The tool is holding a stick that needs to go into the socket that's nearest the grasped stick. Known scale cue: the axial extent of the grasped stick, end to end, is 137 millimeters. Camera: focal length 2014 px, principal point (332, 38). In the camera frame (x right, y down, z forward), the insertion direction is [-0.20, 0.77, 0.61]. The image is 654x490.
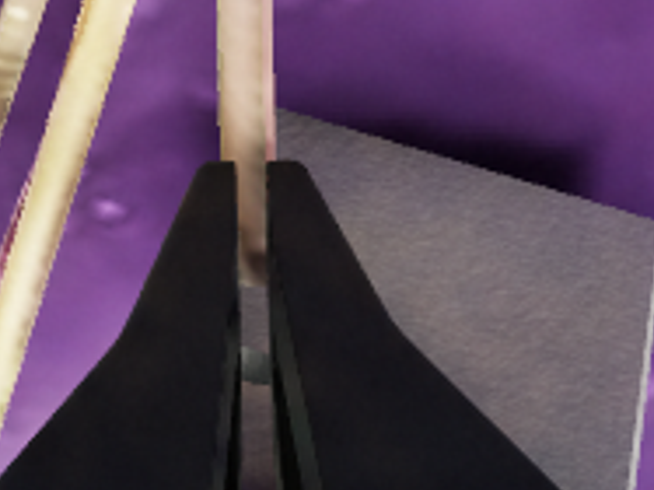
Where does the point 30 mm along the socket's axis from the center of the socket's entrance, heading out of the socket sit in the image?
(312, 132)

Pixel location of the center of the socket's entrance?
(251, 365)

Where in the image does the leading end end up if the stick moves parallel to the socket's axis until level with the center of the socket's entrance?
(229, 361)

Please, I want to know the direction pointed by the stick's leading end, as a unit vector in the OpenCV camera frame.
[-0.01, 0.82, 0.57]

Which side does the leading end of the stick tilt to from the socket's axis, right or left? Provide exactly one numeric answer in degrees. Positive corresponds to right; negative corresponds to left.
11

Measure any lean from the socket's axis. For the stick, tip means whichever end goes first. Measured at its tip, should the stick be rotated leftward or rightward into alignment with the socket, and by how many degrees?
Leftward, 11°

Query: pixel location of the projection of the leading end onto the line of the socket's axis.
(273, 281)

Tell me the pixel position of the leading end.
(250, 276)

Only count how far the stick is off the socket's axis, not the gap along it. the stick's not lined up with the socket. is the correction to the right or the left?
to the right

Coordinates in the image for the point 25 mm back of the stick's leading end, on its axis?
(245, 53)
